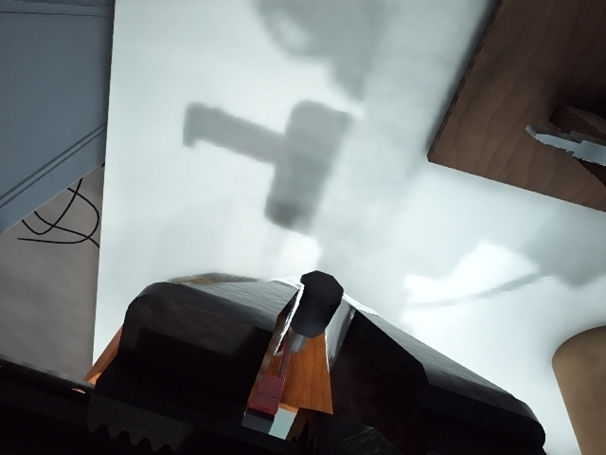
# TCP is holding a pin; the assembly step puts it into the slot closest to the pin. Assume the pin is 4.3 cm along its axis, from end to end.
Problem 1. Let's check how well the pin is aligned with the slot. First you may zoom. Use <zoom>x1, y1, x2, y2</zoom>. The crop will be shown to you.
<zoom>210, 285, 380, 455</zoom>
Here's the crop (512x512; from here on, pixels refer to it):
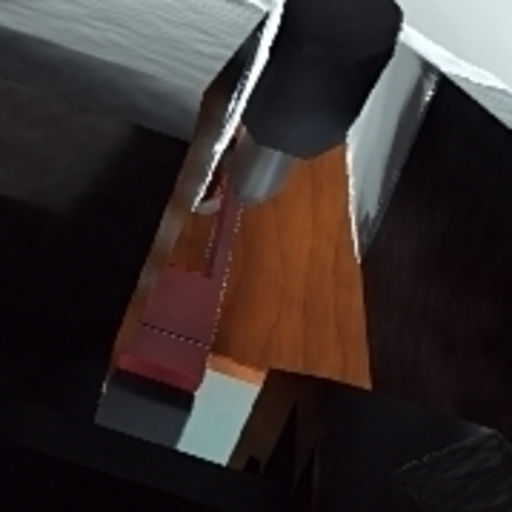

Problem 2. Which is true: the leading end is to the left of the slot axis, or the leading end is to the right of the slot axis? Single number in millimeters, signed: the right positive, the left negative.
7.1

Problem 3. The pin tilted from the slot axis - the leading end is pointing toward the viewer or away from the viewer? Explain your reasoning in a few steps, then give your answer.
Leading end at [246, 191]
30 mm back along its center line: [309, 66]
If it were straight, that would be at [312, 54]
The difference has a component of 11.9 px toward the viewer
At about 5.35 px/mm, that's 11.9 / 5.35 = 2.2 mm
Its tail end leans asin(2.2 / 30) = 4° that way, so its leading end points away from the viewer
=> away

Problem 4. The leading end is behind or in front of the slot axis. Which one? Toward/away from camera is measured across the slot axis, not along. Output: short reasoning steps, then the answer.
Leading end at [246, 191], slot at [192, 194]
Gap along the axis ≈ 9.1 mm
Pushed straight in, it lands at [228, 227]
Its miss has a component of 13.5 px toward the viewer
Scale that way ≈ 5.46 px/mm
Offset = 13.5 / 5.46 = 2.5 mm
=> in front
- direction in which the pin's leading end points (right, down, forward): [-0.29, 0.73, 0.62]
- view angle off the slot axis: 39°
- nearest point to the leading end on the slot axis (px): [208, 157]
